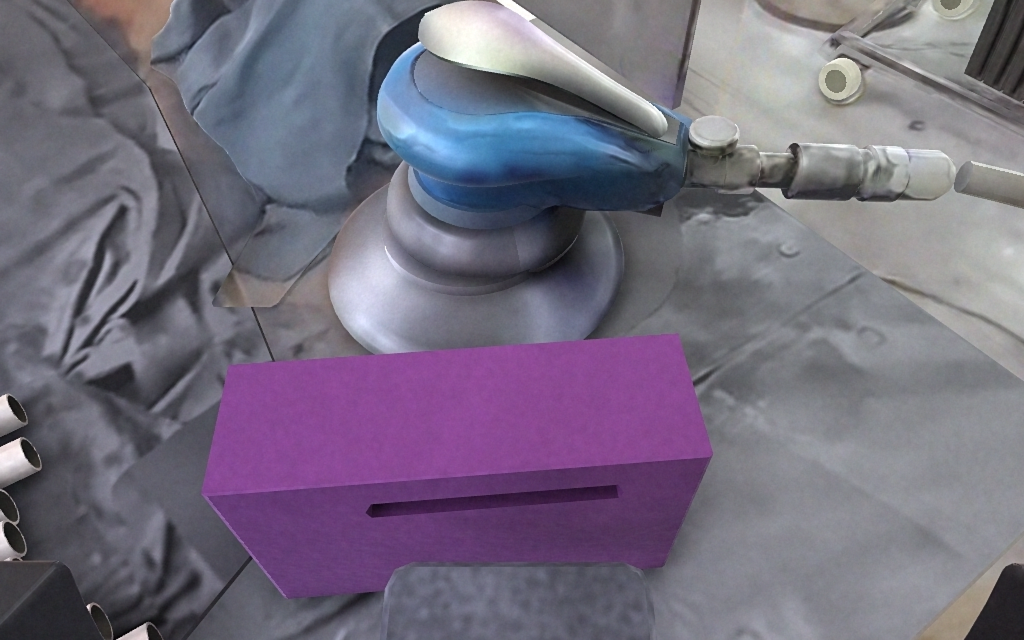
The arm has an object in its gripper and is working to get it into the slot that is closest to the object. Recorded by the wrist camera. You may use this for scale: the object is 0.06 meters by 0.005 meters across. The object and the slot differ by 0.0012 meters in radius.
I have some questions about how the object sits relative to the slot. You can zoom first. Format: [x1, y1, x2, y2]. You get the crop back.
[270, 150, 760, 640]
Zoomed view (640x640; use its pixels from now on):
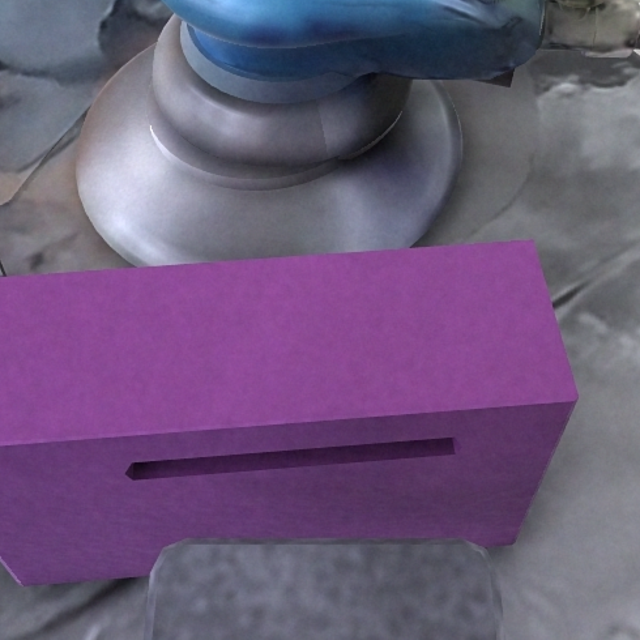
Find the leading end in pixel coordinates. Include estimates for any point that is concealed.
(324,537)
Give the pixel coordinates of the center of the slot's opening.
(294,458)
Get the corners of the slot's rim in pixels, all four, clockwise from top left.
(120,463), (463,436), (459,454), (127,480)
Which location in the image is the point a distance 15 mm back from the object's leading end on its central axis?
(324,629)
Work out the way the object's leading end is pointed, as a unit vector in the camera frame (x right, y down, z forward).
[0.00, -0.81, 0.58]
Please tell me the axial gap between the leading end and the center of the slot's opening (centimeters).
1.43 cm
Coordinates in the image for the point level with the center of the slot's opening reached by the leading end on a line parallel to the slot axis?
(317,461)
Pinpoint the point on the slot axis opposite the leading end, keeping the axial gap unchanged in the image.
(300,535)
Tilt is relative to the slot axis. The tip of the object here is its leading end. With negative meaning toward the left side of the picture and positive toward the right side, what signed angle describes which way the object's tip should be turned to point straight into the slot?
-5°
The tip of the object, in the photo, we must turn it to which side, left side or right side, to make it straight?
left
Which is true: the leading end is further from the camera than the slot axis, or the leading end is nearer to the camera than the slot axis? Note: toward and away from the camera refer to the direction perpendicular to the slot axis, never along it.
further
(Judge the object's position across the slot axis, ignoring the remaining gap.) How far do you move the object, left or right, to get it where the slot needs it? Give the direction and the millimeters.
4.1 mm left
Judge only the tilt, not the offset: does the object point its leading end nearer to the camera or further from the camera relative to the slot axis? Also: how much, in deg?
nearer, 3°
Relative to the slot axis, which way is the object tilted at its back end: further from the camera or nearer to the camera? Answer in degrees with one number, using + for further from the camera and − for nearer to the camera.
3
